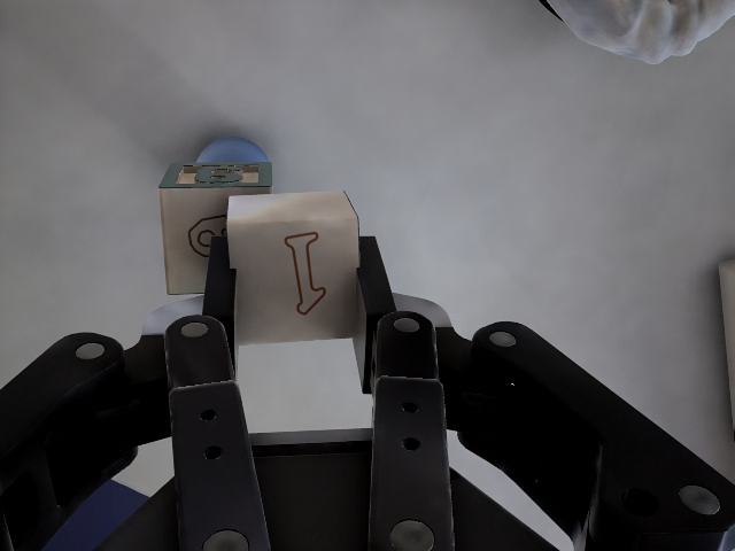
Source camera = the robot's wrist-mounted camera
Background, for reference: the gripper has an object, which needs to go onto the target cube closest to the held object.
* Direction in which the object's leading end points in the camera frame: [-0.13, -0.32, 0.94]
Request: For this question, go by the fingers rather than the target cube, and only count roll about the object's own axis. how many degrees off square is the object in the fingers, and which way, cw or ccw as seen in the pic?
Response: 3° ccw
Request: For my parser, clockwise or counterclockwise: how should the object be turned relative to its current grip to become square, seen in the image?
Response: clockwise
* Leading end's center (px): [289, 247]
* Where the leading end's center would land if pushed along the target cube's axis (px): [289, 244]
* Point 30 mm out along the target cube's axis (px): [210, 279]
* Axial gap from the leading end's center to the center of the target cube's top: 2 mm
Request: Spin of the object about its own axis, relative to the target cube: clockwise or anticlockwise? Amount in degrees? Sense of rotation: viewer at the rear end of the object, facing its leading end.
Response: 2° anticlockwise
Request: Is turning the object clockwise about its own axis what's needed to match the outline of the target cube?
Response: Yes
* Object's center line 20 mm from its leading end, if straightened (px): [291, 271]
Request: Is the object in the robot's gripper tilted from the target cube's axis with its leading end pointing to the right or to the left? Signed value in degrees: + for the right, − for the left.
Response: 0
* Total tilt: 1°
